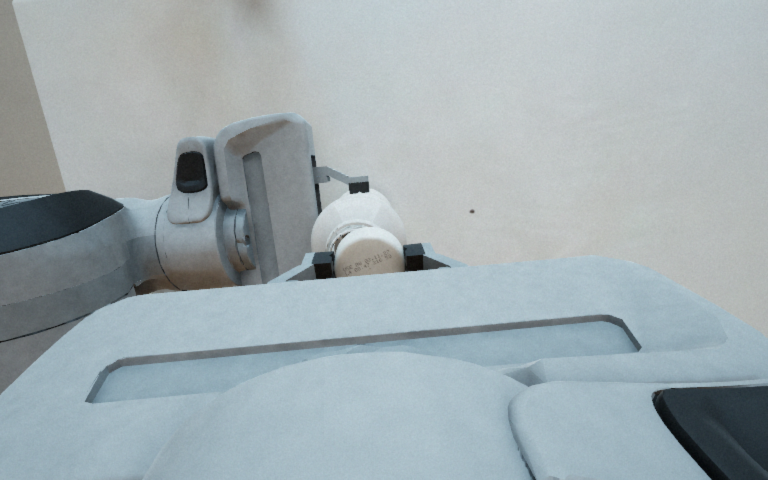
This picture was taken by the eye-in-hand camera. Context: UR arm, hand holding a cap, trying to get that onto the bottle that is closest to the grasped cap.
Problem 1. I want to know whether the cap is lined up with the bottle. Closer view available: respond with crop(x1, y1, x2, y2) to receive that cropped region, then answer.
crop(300, 170, 450, 320)
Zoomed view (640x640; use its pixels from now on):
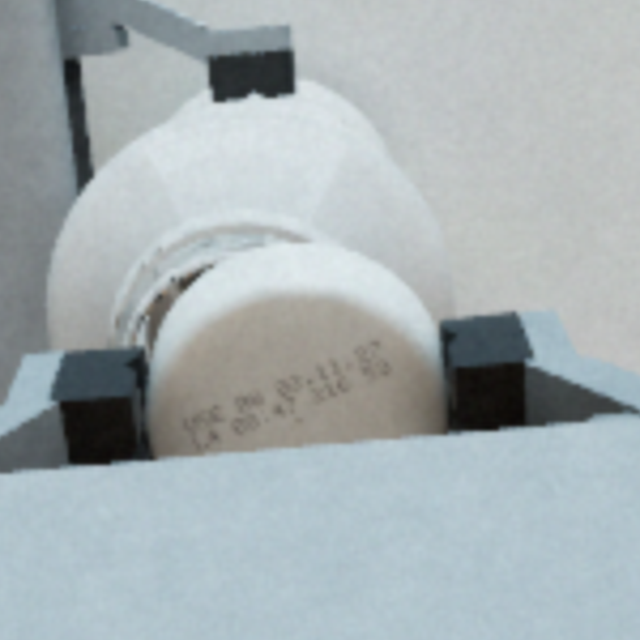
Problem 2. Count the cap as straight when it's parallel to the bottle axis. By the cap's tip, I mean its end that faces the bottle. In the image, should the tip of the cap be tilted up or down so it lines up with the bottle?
down
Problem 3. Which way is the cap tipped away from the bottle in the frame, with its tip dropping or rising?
rising
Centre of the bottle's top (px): (242, 373)
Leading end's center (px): (298, 379)
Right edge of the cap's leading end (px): (444, 377)
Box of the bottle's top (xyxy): [119, 253, 363, 489]
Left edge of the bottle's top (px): (118, 374)
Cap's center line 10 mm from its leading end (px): (299, 413)
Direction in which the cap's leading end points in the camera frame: [-0.05, -0.37, 0.93]
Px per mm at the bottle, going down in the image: 7.1
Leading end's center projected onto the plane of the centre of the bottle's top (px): (298, 368)
